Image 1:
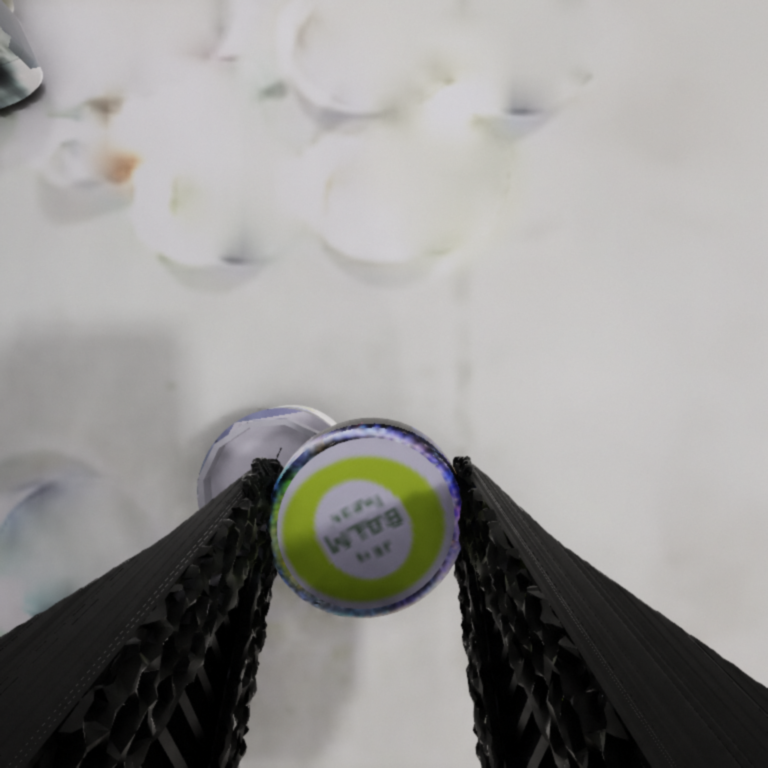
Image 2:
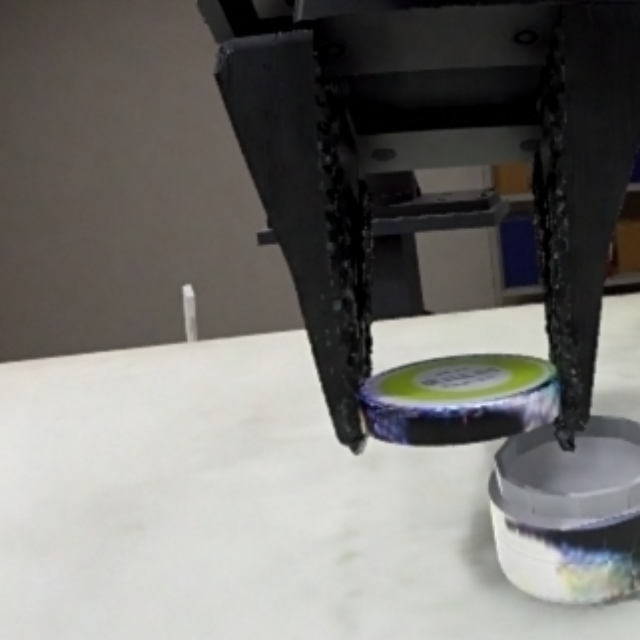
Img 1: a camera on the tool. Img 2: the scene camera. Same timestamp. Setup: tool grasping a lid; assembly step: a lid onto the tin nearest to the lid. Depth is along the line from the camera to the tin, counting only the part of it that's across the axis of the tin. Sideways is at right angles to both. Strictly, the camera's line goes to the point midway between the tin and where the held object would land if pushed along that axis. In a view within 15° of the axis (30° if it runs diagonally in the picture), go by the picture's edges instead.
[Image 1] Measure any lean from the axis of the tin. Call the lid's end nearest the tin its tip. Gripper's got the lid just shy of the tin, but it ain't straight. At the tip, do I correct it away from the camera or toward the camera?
Away
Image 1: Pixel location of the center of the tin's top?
[271, 492]
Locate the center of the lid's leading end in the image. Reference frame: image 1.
[366, 512]
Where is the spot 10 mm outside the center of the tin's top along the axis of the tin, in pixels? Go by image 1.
[262, 504]
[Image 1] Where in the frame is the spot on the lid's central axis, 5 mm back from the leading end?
[365, 522]
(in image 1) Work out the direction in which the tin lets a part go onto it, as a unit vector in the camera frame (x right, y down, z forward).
[-0.05, 0.00, 1.00]
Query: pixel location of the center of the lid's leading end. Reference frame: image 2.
[462, 410]
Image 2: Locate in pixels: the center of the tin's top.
[580, 451]
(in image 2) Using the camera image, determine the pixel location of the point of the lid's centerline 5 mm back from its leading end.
[460, 386]
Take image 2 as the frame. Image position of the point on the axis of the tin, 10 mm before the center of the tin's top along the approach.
[577, 406]
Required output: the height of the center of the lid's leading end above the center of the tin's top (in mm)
11.4 mm
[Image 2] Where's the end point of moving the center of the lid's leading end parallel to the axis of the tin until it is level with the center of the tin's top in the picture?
[470, 461]
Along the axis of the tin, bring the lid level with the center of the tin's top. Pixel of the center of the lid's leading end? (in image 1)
[365, 498]
